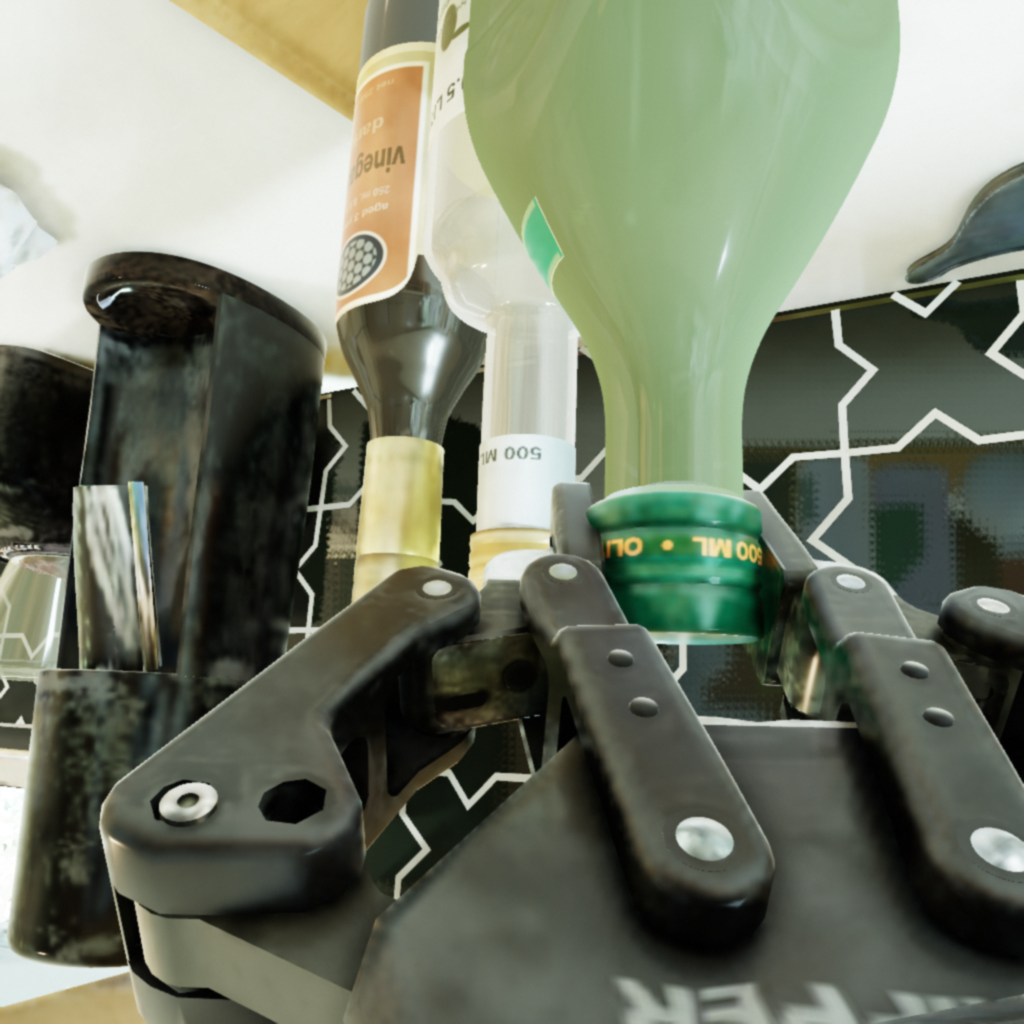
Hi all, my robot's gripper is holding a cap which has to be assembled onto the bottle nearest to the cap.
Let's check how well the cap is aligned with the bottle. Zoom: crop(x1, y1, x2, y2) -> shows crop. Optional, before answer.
crop(500, 410, 780, 690)
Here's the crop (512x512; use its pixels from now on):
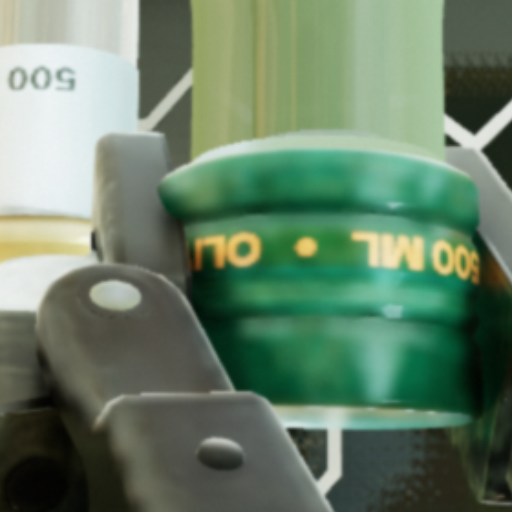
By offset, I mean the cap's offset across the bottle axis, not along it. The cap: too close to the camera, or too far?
Too close
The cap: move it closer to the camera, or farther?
Farther
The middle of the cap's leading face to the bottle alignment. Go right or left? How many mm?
0.2 mm right
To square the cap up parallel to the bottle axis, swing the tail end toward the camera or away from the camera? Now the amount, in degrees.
2 deg toward
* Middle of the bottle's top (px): (316, 169)
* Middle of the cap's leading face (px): (314, 181)
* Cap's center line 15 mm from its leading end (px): (314, 333)
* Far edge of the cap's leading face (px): (314, 212)
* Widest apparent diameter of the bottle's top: 256 px
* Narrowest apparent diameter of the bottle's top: 63 px
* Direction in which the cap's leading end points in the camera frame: [0.04, -0.98, 0.21]
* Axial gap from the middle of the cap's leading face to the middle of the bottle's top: 2.3 mm
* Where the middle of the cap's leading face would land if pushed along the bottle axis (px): (314, 159)
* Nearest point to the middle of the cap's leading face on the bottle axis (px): (316, 191)
